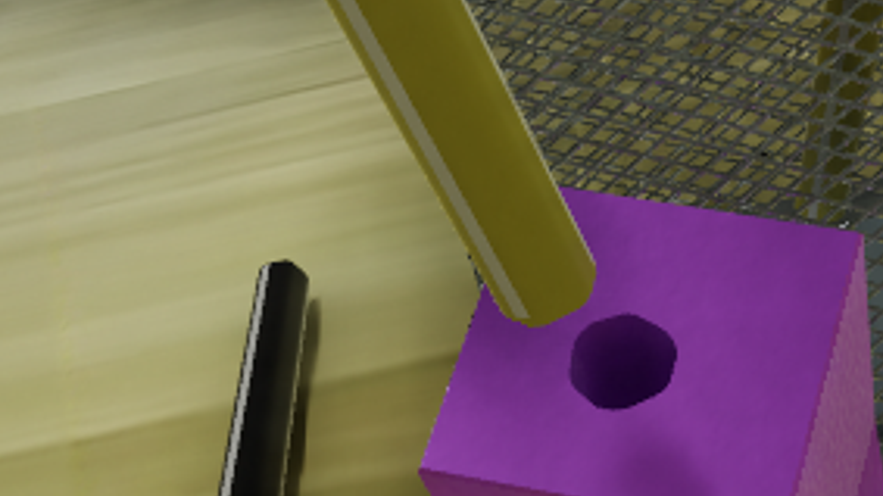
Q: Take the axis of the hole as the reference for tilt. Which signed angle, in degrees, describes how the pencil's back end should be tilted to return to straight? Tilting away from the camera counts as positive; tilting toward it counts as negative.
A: -15.7°
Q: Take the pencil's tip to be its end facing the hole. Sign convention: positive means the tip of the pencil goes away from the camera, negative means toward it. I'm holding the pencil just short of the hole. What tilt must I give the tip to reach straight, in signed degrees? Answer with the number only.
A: 15.7
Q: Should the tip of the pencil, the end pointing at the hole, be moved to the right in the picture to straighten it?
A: No
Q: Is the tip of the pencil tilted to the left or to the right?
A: The tip is tilted to the right.
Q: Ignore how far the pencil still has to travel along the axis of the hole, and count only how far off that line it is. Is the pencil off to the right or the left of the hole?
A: It's off to the left.
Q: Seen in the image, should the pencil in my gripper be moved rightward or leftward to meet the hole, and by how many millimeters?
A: Rightward, 3 mm
